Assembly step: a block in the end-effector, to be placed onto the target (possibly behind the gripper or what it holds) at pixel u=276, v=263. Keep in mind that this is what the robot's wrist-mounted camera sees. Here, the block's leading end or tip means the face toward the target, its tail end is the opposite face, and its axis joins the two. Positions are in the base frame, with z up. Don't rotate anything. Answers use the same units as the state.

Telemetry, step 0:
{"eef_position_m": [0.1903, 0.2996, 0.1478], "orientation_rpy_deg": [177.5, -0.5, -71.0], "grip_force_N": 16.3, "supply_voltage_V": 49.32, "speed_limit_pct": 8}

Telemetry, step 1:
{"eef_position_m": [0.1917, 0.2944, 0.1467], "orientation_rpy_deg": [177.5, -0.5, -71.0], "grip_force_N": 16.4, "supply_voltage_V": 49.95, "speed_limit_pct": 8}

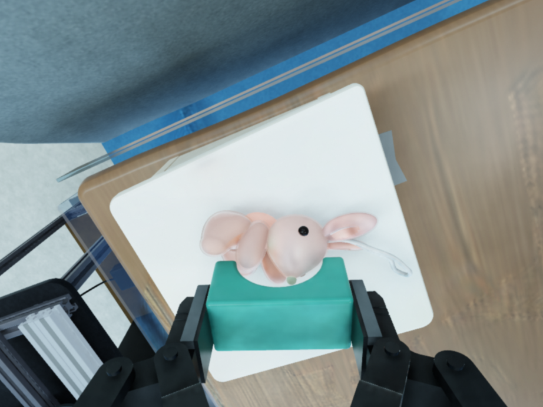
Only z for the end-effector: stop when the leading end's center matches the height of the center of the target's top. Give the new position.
[0.1917, 0.2944, 0.1147]

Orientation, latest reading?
[177.5, -0.5, -71.0]

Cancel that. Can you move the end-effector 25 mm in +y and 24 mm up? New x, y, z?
[0.1917, 0.3194, 0.1707]
